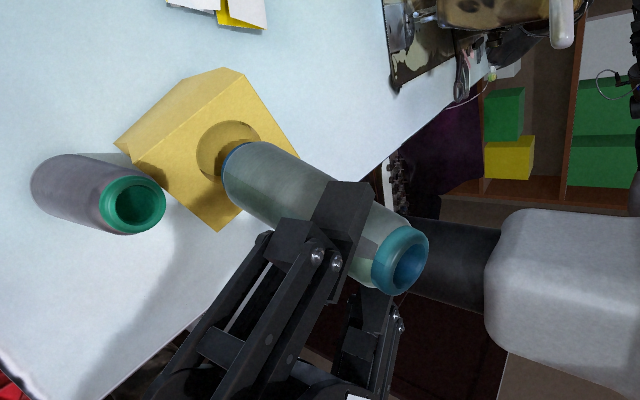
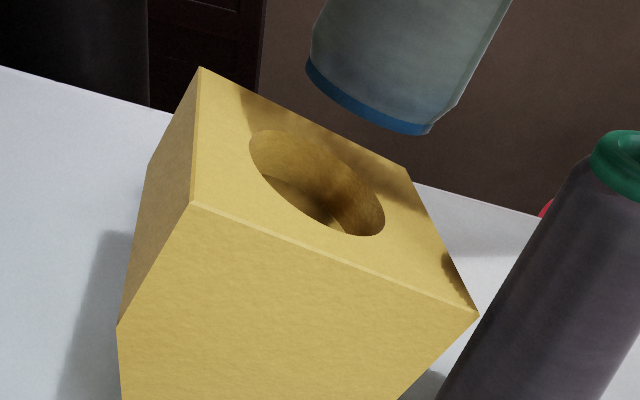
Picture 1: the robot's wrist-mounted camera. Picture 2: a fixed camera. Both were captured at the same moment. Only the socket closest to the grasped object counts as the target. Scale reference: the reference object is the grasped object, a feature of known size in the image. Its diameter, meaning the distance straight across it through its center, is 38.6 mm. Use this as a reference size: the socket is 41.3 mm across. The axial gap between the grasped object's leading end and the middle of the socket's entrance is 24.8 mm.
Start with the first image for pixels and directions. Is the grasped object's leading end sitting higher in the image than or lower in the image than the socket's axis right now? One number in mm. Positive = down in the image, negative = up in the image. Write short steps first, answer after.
Leading end at (250, 172), socket at (231, 154)
Gap along the axis ≈ 24.8 mm
Pushed straight in, it lands at (235, 157)
Its miss has a component of 4.4 px down in the image
Scale that way ≈ 1.53 px/mm
Offset = 4.4 / 1.53 = 2.9 mm
So: 2.9
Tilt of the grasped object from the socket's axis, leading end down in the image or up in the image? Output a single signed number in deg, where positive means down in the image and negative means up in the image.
4
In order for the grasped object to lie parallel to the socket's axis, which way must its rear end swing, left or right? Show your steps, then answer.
Leading end at (250, 172)
50 mm back along its center line: (302, 203)
If it were straight, that would be at (293, 213)
The difference has a component of 11.0 px right
At about 2.07 px/mm, that's 11.0 / 2.07 = 5.3 mm
Its rear end leans asin(5.3 / 50) = 6° that way, so its leading end points left
So: Left
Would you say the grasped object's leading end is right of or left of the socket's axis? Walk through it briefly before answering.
Leading end at (250, 172), socket at (231, 154)
Gap along the axis ≈ 24.8 mm
Pushed straight in, it lands at (235, 157)
Its miss has a component of 3.7 px right
Scale that way ≈ 1.62 px/mm
Offset = 3.7 / 1.62 = 2.3 mm
So: Right
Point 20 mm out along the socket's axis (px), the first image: (243, 165)
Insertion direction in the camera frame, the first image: [-0.54, -0.43, 0.73]
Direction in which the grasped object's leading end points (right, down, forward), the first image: [-0.62, -0.34, 0.70]
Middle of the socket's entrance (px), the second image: (319, 180)
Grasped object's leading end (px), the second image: (368, 95)
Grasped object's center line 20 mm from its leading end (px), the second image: (409, 20)
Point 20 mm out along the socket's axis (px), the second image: (362, 118)
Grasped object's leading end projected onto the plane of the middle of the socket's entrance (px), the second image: (316, 171)
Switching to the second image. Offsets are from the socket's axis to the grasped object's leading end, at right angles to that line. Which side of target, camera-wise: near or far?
Far.
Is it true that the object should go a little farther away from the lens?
No
